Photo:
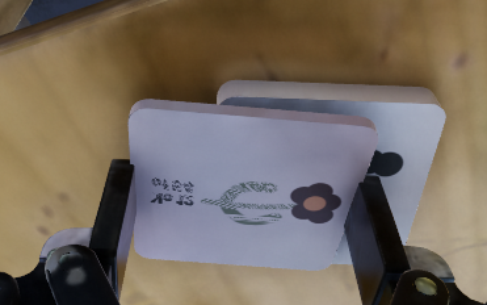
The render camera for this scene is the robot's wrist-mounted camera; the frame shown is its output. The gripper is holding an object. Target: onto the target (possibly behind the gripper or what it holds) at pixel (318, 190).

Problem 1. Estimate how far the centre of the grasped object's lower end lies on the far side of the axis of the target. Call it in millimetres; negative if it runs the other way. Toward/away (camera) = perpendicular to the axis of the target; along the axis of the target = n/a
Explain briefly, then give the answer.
Leading end at [242, 191], target at [318, 190]
Gap along the axis ≈ 7.6 mm
Pushed straight on, it lands at [242, 176]
Its miss has a component of 22.8 px to the near side
Scale that way ≈ 2.34 px/mm
Offset = 22.8 / 2.34 = 9.7 mm
Answer: -9.7

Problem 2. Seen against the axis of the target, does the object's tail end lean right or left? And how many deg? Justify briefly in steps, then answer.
Leading end at [242, 191]
10 mm back along its center line: [242, 216]
If it were straight, that would be at [243, 213]
The difference has a component of 1.5 px left
At about 3.3 px/mm, that's 1.5 / 3.3 = 0.5 mm
Its tail end leans asin(0.5 / 10) = 3° that way, so its leading end points right
Answer: 3° left

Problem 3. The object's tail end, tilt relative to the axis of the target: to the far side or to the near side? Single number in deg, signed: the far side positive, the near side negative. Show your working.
Leading end at [242, 191]
10 mm back along its center line: [242, 216]
If it were straight, that would be at [243, 213]
The difference has a component of 3.6 px to the far side
At about 2.48 px/mm, that's 3.6 / 2.48 = 1.5 mm
Its tail end leans asin(1.5 / 10) = 9° that way, so its leading end points to the near side
Answer: 9

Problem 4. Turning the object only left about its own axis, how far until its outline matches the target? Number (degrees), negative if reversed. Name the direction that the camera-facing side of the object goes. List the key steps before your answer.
Across its leading end, its midline runs from [133, 183] to [350, 199]
Matched to the target, that would run from [133, 185] to [351, 197]
So it's rolled about 2° right
Answer: 2

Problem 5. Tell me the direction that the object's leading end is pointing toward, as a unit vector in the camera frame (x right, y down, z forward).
[0.03, -0.68, 0.74]

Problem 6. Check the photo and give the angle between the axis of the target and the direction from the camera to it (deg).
41

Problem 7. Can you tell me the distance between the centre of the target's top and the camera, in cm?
18.4 cm

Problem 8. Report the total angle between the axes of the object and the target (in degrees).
9
